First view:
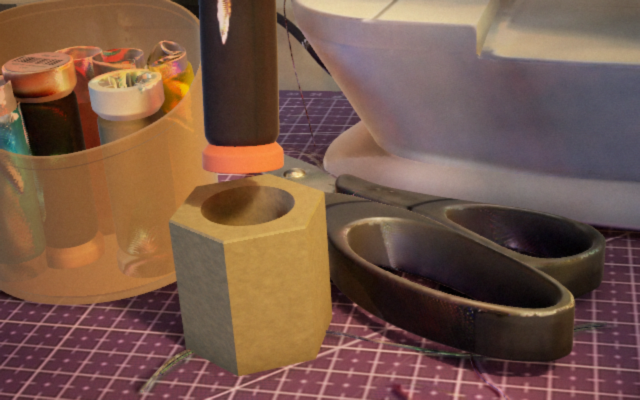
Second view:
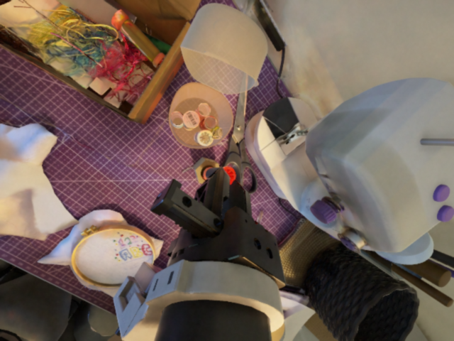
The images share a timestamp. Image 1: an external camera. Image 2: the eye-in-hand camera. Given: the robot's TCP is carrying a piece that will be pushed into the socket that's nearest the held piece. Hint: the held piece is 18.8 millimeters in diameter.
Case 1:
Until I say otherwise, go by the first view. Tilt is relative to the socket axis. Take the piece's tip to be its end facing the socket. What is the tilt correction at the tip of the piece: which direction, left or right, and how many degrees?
Right, 4°
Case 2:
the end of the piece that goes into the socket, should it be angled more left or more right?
right
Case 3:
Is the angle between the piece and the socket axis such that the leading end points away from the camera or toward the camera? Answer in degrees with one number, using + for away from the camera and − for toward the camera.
-13
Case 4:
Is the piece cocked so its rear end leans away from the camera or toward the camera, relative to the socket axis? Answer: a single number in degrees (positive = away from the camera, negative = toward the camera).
13
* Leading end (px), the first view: [243, 167]
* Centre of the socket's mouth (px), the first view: [247, 204]
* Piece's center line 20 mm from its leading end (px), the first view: [240, 80]
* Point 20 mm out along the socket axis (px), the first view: [239, 125]
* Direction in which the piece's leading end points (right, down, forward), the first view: [0.02, 0.98, 0.19]
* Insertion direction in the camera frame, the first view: [0.06, 0.91, 0.42]
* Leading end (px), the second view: [210, 174]
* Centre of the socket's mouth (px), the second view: [208, 173]
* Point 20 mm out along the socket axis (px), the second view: [211, 176]
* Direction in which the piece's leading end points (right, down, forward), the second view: [-0.42, 0.00, 0.91]
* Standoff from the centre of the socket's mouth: 9.5 mm
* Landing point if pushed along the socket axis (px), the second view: [208, 173]
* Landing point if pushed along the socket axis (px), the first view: [246, 204]
